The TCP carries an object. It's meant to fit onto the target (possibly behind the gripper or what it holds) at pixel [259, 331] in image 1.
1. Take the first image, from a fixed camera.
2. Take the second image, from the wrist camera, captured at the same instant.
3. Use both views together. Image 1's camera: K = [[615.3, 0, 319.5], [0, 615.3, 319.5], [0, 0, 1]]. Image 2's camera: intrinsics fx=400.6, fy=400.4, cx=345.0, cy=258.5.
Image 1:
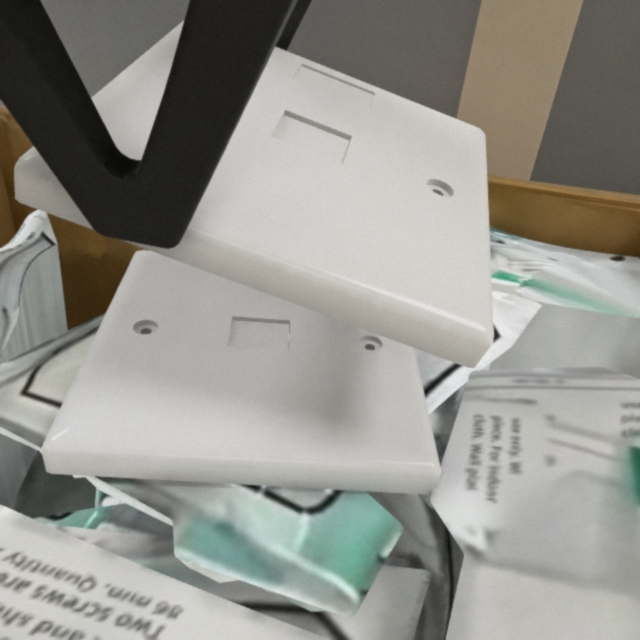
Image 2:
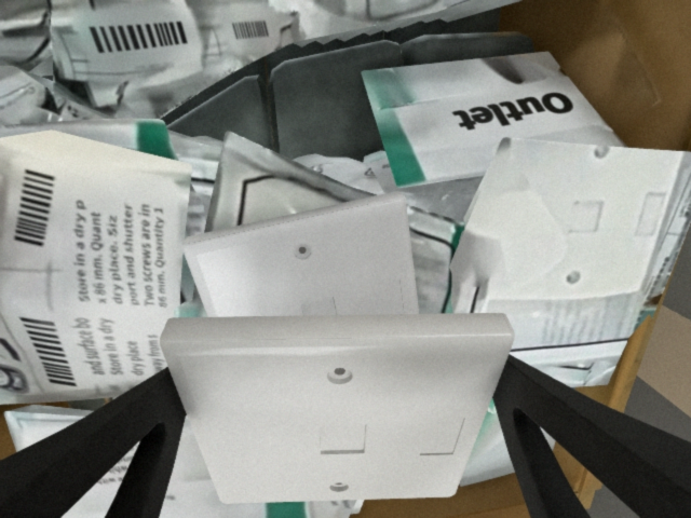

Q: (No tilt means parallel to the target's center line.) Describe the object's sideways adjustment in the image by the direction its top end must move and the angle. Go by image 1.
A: Left, 12°

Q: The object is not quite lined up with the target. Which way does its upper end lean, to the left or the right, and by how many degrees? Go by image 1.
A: To the right, 12°

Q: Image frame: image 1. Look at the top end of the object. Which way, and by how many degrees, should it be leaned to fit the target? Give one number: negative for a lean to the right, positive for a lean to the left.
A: +12°

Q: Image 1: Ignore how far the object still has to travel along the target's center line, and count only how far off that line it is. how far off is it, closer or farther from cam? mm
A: closer, 0.8 mm

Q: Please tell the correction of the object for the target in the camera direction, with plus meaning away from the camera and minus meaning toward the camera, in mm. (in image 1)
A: +0.8 mm

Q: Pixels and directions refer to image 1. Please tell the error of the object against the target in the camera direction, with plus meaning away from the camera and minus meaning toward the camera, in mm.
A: -0.8 mm

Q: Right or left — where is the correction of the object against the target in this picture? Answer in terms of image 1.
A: Left

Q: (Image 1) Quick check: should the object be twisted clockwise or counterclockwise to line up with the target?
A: counterclockwise

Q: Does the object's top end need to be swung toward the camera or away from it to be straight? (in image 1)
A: The top end needs to be swung away from the camera.
